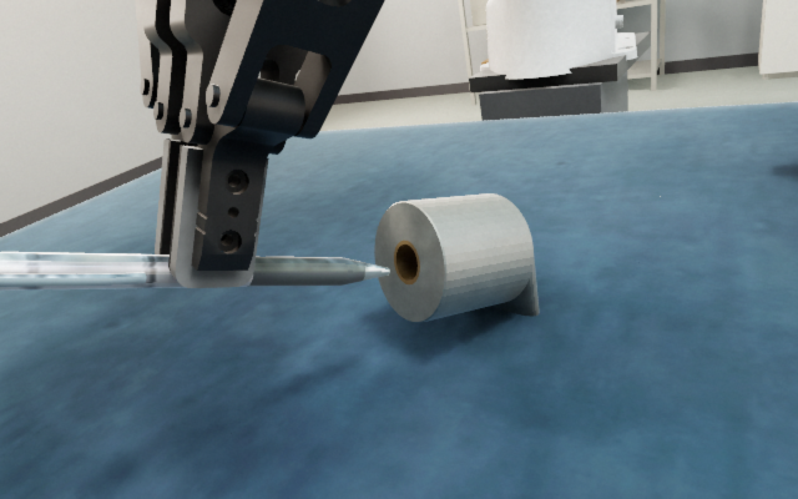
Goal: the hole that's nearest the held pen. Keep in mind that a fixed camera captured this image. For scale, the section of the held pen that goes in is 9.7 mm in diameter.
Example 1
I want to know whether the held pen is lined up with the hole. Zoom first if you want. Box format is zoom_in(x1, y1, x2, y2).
zoom_in(300, 170, 450, 320)
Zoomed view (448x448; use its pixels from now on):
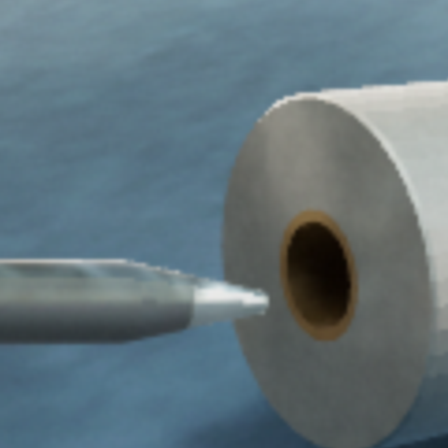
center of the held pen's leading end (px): [261, 302]
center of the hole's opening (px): [317, 275]
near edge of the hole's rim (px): [349, 270]
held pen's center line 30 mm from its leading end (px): [47, 301]
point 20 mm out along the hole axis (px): [181, 297]
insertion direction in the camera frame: [0.82, -0.12, 0.56]
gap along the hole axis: 8.9 mm
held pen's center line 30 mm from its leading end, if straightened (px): [40, 339]
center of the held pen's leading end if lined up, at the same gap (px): [258, 285]
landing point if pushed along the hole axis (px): [320, 292]

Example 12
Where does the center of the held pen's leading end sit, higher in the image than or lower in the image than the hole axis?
lower

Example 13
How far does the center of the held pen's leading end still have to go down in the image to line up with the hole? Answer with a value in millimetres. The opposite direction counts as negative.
-2.1

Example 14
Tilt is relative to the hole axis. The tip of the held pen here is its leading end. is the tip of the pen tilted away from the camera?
yes
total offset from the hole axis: 2.1 mm
